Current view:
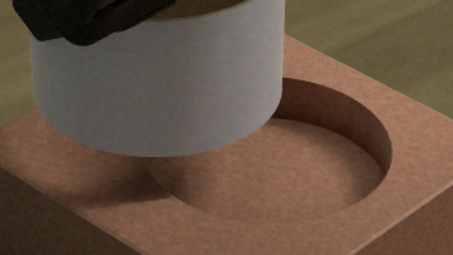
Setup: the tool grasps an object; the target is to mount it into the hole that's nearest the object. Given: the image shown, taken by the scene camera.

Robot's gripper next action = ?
Move the object 35.5 mm right and 10.1 mm to the near side. Then push it straight in.
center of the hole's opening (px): (267, 145)
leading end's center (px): (157, 85)
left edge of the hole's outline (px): (141, 143)
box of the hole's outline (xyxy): [141, 76, 392, 222]
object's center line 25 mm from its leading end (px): (157, 18)
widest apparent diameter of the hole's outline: 251 px
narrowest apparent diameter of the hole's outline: 146 px
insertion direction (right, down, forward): [-0.05, 0.81, 0.58]
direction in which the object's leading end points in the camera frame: [-0.04, 0.82, 0.57]
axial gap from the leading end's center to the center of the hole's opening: 15.7 mm
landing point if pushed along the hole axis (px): (157, 125)
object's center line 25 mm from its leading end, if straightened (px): (157, 19)
